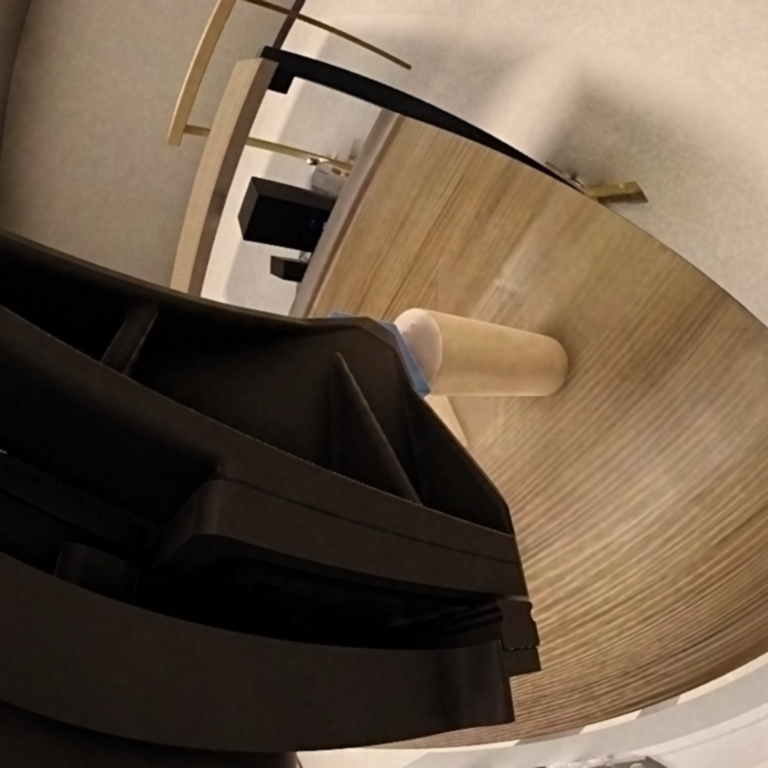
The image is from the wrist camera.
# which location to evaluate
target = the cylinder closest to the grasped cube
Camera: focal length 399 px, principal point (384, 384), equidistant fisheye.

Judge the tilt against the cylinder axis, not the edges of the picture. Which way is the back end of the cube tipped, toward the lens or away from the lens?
Toward the lens

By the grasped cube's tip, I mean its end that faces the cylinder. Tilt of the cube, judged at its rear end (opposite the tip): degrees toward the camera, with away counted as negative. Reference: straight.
15.3°

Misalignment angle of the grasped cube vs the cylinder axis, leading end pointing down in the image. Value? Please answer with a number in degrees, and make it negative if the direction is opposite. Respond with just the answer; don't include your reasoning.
0.5

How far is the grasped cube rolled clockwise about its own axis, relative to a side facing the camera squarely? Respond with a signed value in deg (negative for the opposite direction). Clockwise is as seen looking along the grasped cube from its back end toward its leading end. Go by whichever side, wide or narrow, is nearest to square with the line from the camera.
-33.7

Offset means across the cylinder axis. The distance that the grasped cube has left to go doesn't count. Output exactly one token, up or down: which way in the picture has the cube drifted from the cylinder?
down

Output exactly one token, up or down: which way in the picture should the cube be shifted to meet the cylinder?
up

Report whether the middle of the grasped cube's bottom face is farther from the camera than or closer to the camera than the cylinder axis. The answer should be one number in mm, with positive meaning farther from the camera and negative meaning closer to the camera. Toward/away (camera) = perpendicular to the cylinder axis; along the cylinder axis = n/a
4.4

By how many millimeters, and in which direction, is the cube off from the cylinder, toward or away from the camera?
4.4 mm away from the camera

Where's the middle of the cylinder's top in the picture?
(409, 351)

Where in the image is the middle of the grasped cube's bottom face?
(382, 380)

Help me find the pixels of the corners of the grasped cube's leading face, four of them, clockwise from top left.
(339, 371), (395, 322), (432, 392), (369, 436)

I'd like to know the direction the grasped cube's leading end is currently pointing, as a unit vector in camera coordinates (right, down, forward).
[0.61, 0.01, 0.79]

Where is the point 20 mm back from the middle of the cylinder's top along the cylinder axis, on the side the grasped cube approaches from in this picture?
(360, 346)

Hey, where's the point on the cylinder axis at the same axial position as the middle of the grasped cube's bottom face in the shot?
(392, 349)
